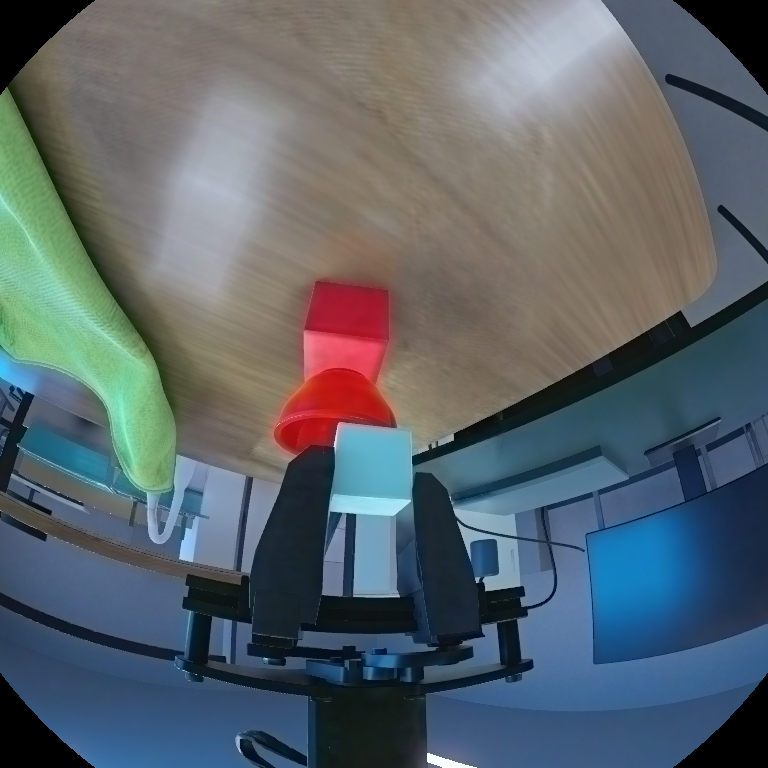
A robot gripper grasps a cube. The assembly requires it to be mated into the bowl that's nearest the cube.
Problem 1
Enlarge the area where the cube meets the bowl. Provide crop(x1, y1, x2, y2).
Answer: crop(200, 280, 510, 590)
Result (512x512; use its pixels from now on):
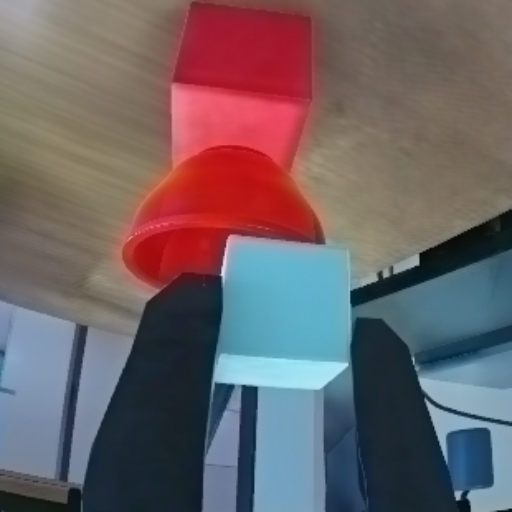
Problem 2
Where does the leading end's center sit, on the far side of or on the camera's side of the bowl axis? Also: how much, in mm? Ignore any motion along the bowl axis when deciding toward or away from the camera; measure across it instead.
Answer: 10.8 mm to the camera's side
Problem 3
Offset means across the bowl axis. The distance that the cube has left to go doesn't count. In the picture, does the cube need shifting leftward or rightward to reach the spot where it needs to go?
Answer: It needs shifting leftward.
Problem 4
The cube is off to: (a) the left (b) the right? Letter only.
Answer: b
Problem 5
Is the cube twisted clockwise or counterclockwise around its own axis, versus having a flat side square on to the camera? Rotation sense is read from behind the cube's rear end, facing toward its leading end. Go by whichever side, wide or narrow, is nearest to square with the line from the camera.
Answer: Clockwise
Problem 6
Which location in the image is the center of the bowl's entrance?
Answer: [225, 271]
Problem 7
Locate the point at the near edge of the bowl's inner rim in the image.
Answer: [223, 228]
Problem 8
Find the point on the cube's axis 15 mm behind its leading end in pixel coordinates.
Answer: [277, 334]
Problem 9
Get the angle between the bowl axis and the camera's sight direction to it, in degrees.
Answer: 67
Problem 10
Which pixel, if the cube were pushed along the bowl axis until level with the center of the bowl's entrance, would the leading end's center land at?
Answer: [279, 255]
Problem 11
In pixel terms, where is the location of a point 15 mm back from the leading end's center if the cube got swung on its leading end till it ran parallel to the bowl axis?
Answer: [277, 335]
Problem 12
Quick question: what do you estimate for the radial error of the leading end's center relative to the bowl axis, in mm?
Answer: 15.8
